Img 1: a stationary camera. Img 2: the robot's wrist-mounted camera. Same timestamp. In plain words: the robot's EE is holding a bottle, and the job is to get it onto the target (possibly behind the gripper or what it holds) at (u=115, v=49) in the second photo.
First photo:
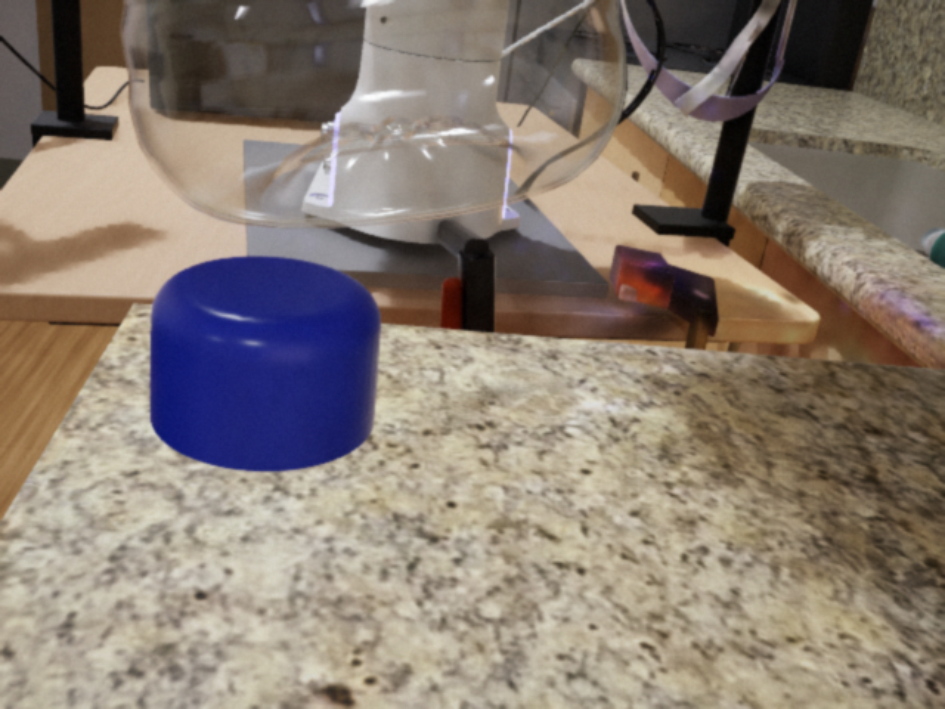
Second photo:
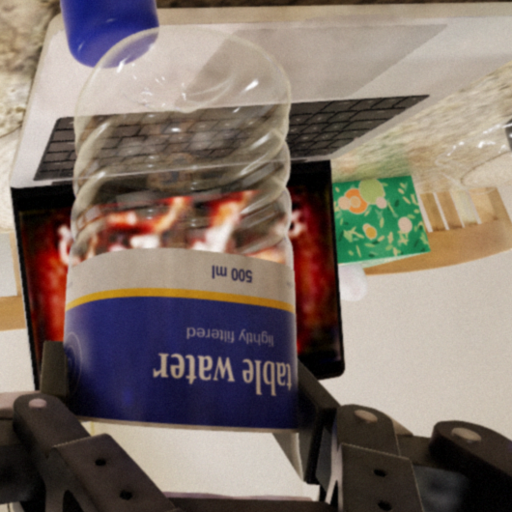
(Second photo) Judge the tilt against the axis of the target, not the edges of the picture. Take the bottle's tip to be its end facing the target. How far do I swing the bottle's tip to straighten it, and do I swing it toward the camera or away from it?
7°, toward the camera
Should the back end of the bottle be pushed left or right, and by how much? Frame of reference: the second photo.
Right, 11°
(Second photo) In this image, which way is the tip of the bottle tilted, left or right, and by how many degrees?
Right, 11 degrees
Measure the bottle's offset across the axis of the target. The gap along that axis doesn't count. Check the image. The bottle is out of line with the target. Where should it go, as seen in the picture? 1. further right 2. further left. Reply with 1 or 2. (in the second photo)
2
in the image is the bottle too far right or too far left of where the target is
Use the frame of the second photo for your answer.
too far right
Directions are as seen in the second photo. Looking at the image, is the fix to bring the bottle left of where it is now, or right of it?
The fix is to bring it left.
